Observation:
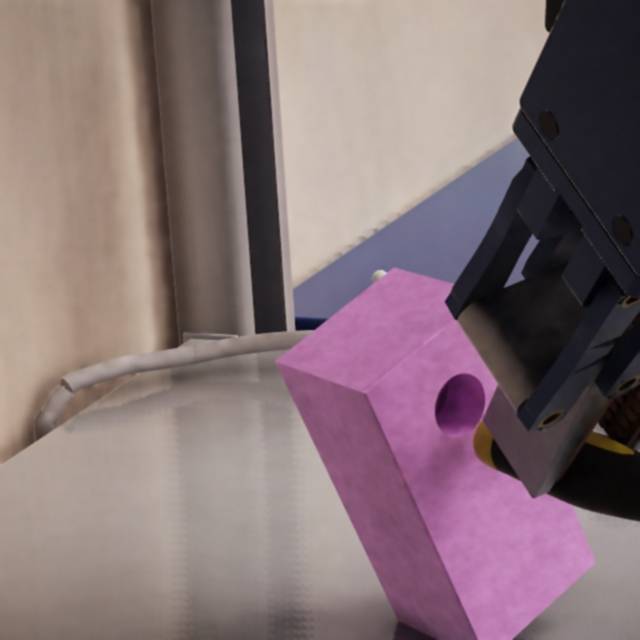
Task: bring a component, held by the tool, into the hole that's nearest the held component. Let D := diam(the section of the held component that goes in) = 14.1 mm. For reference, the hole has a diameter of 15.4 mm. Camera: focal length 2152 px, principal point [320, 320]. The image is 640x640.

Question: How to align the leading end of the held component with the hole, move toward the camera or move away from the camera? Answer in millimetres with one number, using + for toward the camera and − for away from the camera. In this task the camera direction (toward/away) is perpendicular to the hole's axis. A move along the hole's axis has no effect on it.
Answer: 5.8

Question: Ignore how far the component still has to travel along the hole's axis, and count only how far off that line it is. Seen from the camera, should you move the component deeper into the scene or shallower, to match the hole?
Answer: Shallower

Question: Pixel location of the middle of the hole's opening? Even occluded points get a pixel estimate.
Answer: [460, 405]

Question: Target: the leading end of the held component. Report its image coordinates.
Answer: [486, 436]

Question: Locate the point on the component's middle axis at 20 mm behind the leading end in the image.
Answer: [544, 455]

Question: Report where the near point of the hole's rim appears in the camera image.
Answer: [437, 397]

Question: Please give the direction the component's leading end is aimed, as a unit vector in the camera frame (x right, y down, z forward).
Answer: [-0.60, -0.18, 0.78]

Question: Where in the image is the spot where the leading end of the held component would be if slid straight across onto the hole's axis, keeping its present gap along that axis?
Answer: [476, 410]

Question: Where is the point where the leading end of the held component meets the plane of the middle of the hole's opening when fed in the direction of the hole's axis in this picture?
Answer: [470, 430]
